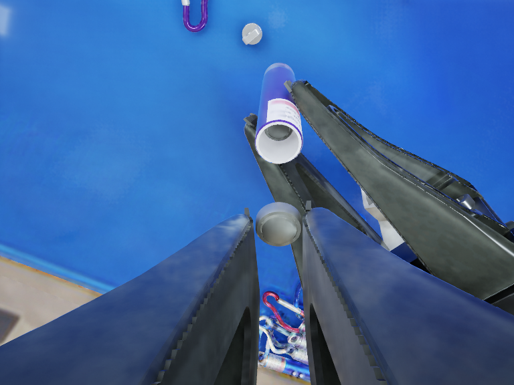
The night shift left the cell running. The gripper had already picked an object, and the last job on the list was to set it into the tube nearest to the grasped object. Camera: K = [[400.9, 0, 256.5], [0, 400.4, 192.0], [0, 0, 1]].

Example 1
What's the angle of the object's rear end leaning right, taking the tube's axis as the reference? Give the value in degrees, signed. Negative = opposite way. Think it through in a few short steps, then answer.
Leading end at (278, 219)
10 mm back along its center line: (279, 254)
If it were straight, that would be at (279, 253)
The difference has a component of 0.5 px right
At about 5.87 px/mm, that's 0.5 / 5.87 = 0.1 mm
Its rear end leans asin(0.1 / 10) = 1° that way, so its leading end points left
So: 1

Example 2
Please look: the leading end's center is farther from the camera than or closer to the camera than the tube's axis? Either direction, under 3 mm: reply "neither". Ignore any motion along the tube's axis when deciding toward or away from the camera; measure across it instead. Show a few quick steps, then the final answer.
Leading end at (278, 219), tube at (278, 143)
Gap along the axis ≈ 35.2 mm
Pushed straight in, it lands at (277, 144)
Its miss has a component of 1.0 px farther from the camera
Scale that way ≈ 3.44 px/mm
Offset = 1.0 / 3.44 = 0.3 mm
So: neither
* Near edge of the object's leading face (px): (278, 200)
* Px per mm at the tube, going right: 3.8
